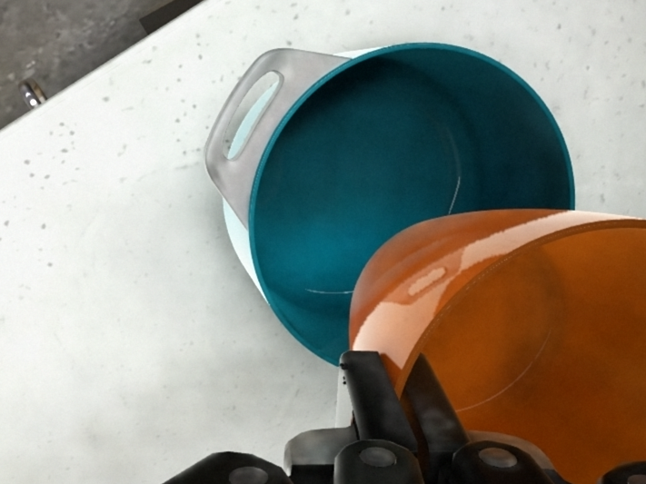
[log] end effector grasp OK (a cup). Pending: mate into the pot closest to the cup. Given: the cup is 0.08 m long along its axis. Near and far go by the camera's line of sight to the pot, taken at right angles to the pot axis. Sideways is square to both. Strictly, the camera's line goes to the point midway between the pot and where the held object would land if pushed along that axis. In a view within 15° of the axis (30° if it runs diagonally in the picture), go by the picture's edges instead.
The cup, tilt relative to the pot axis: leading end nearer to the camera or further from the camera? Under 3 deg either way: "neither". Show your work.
If it were straight, the cup would be seen about 27° from end-on
It's seen about 26° from end-on
Its tail end leans 27 - 26 = 1° nearer to the camera, so its leading end points further from the camera
So: neither
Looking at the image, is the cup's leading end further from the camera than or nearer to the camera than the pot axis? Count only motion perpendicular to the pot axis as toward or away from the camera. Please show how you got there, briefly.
Leading end at (442, 310), pot at (416, 218)
Gap along the axis ≈ 71.4 mm
Pushed straight in, it lands at (359, 253)
Its miss has a component of 32.3 px nearer to the camera
Scale that way ≈ 2.83 px/mm
Offset = 32.3 / 2.83 = 11.4 mm
So: nearer
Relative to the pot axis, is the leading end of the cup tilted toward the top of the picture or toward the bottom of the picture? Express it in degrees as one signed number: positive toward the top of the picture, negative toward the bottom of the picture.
+2
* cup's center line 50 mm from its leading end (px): (527, 380)
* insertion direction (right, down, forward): [-0.16, -0.24, 0.96]
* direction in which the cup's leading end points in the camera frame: [-0.13, -0.26, 0.96]
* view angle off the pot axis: 23 deg
